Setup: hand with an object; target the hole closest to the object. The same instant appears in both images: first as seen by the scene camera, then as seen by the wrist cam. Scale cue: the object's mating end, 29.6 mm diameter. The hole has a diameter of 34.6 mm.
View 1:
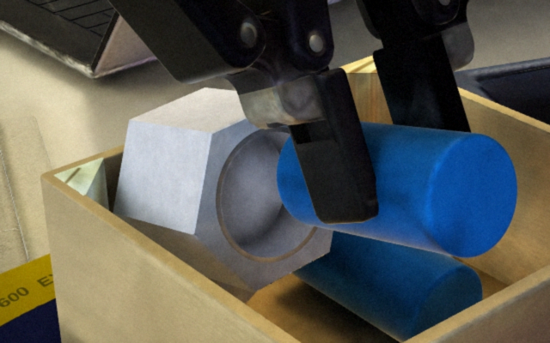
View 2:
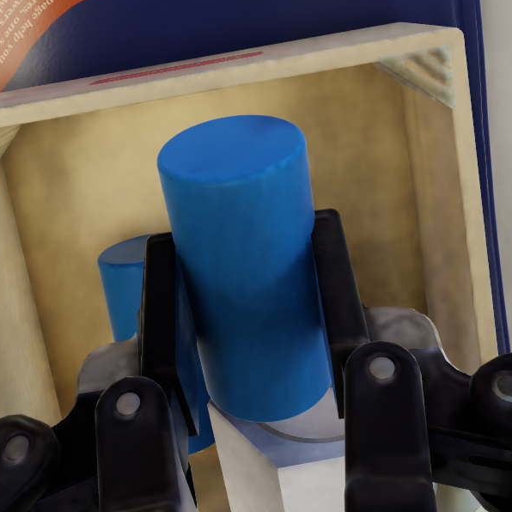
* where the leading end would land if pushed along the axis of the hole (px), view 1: [302, 168]
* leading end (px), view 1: [318, 171]
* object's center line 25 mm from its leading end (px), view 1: [378, 181]
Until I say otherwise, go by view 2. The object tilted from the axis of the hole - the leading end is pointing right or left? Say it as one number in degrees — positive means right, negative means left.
0
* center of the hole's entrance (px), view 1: [273, 194]
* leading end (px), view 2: [269, 376]
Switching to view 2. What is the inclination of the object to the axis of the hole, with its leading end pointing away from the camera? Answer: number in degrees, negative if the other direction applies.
1
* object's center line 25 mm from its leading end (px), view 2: [254, 289]
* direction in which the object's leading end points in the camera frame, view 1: [-0.58, -0.10, 0.81]
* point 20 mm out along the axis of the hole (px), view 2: [309, 315]
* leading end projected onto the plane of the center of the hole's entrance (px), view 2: [273, 400]
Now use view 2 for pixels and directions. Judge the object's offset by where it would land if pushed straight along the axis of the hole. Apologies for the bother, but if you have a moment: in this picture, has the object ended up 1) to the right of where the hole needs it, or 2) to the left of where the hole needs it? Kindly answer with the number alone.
2
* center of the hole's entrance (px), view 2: [318, 382]
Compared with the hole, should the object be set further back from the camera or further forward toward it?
Further back
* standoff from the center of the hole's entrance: 7.5 mm
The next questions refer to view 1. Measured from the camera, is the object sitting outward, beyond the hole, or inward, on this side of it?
Outward
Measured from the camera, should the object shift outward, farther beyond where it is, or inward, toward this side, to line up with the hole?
Inward
